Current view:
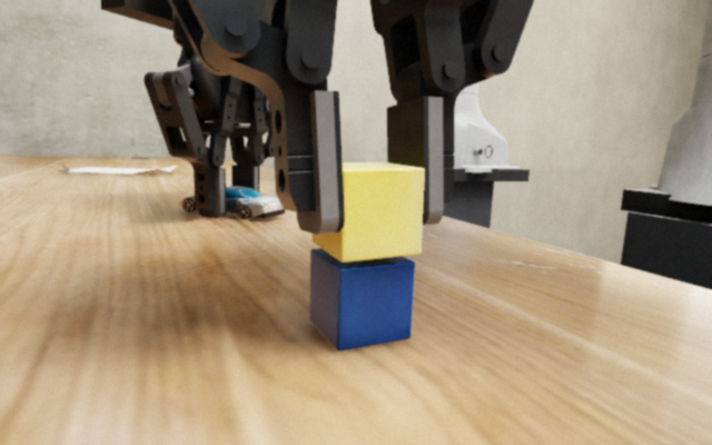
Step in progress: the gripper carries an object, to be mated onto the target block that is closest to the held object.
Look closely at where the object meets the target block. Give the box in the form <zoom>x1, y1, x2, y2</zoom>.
<zoom>260, 120, 450, 310</zoom>
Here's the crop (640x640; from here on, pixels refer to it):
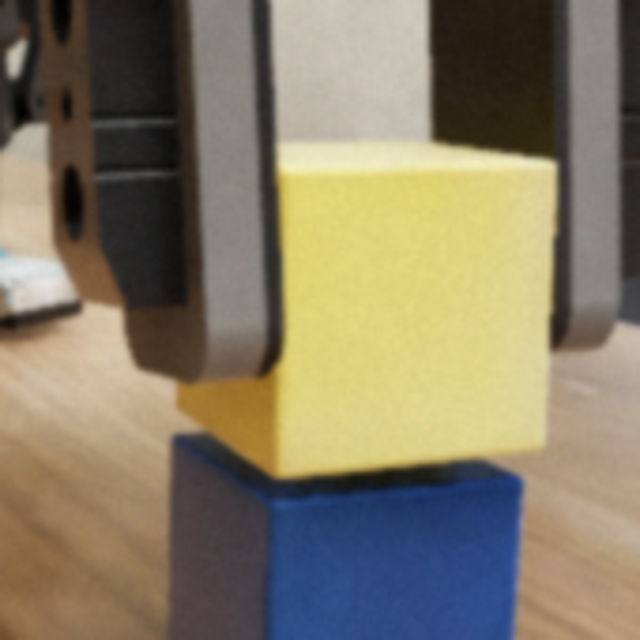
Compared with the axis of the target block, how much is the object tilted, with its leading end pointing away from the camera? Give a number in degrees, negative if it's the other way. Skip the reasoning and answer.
1
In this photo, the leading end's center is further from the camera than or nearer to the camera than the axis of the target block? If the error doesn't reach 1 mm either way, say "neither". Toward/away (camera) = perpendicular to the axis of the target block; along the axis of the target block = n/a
nearer
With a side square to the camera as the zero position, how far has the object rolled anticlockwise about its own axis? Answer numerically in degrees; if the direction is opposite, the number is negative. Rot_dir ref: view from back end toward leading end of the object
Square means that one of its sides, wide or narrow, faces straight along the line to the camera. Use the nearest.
25
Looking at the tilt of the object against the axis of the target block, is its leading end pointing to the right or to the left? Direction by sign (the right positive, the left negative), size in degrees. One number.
1
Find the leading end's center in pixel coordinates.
(351, 431)
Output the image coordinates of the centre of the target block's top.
(341, 453)
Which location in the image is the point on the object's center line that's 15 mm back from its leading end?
(355, 271)
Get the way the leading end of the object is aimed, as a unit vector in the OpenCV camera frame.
[-0.02, 0.98, 0.20]
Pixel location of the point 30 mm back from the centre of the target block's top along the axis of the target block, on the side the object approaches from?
(354, 133)
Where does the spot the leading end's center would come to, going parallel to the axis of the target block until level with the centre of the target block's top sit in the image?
(350, 460)
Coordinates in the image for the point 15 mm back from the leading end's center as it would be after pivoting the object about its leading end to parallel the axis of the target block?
(358, 270)
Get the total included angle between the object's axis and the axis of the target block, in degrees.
2
